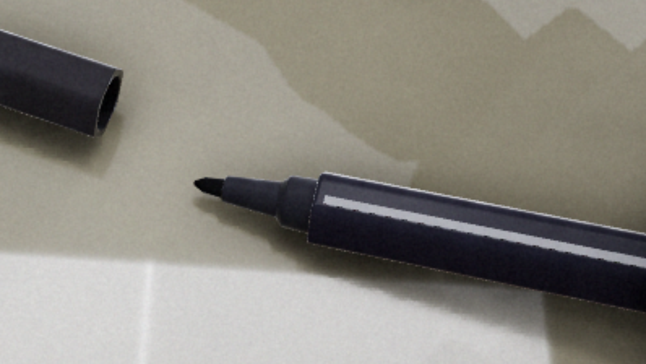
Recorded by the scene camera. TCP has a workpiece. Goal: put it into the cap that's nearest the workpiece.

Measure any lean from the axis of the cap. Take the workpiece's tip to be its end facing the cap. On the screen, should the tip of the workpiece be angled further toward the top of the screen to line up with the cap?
Yes
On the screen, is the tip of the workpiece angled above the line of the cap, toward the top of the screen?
No
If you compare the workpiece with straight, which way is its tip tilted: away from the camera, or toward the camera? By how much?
Away from the camera, 3 degrees
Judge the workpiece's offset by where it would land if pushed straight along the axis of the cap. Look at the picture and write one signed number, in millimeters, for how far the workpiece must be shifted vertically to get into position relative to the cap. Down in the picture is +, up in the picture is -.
-6.9 mm
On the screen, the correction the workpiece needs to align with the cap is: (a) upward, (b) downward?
(a) upward
